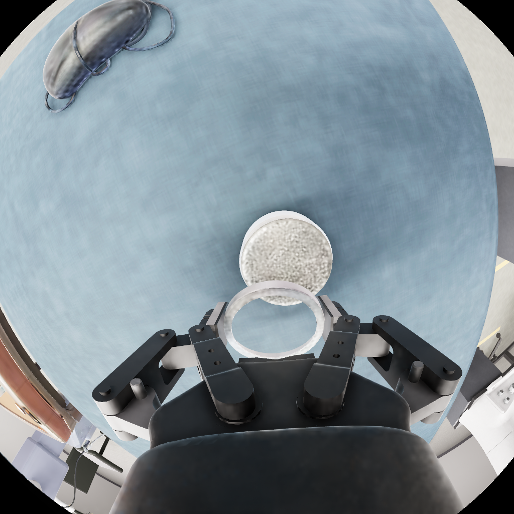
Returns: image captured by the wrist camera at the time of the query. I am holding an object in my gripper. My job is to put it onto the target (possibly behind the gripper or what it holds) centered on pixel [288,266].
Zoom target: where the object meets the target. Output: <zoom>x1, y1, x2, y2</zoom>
<zoom>120, 170, 370, 420</zoom>
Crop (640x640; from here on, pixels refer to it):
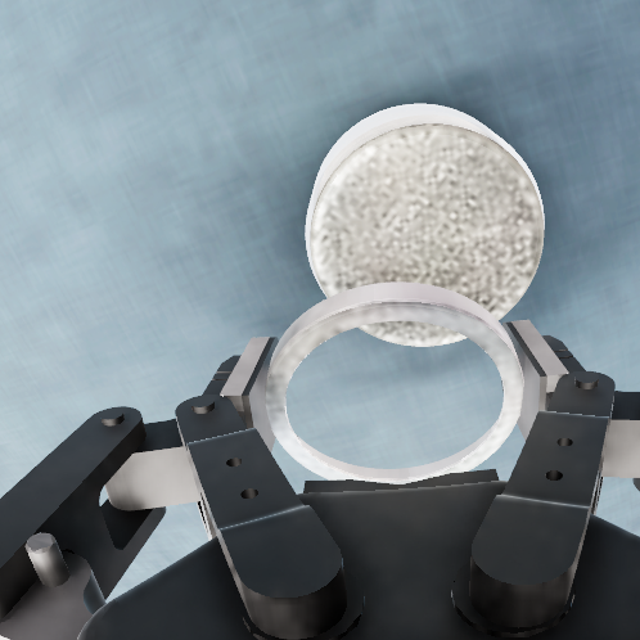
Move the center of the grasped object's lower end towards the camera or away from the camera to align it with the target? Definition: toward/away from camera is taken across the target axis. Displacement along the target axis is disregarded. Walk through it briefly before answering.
Leading end at x=394, y=389, target at x=430, y=245
Gap along the axis ≈ 6.6 mm
Pushed straight on, it lands at x=392, y=374
Its miss has a component of 120.9 px away from the camera
Scale that way ≈ 3.6 px/mm
Offset = 120.9 / 3.6 = 33.6 mm
Final answer: towards
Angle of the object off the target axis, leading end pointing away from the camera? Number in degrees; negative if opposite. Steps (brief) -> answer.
If it were straight, the object would be seen about 36° from end-on
It's seen about 41° from end-on
Its rear end leans 41 - 36 = 5° away from the camera, so its leading end points towards the camera
Final answer: -5
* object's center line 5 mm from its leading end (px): x=395, y=403
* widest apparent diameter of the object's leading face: 250 px
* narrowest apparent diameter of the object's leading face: 188 px
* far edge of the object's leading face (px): x=411, y=469
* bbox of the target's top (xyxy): [310, 126, 545, 348]
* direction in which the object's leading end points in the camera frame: [0.02, -0.41, 0.91]
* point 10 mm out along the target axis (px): x=435, y=262
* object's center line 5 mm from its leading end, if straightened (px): x=395, y=401
